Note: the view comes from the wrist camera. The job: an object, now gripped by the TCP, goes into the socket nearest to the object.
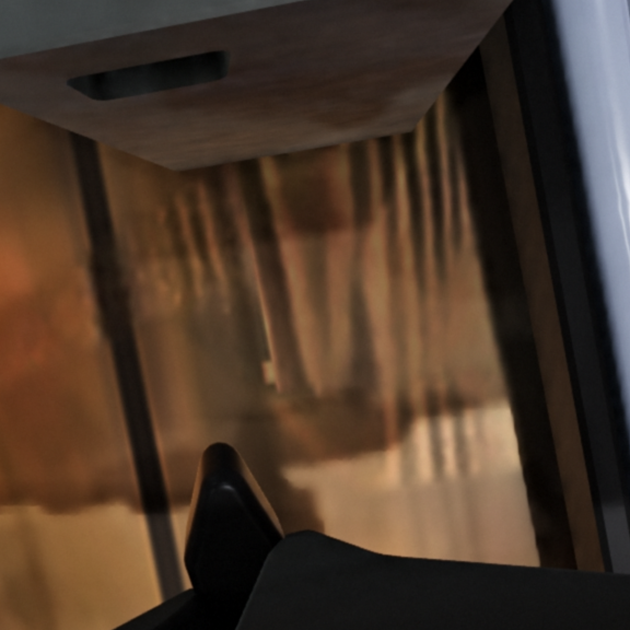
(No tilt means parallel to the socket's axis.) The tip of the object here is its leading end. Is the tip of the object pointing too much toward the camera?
Yes
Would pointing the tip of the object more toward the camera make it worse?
Yes
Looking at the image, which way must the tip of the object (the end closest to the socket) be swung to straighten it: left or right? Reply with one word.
right
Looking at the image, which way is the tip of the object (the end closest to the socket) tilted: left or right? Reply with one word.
left
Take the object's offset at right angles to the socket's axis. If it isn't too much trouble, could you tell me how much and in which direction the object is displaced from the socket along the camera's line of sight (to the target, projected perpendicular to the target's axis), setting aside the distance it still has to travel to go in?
4.2 mm toward the camera
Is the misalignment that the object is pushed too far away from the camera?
No
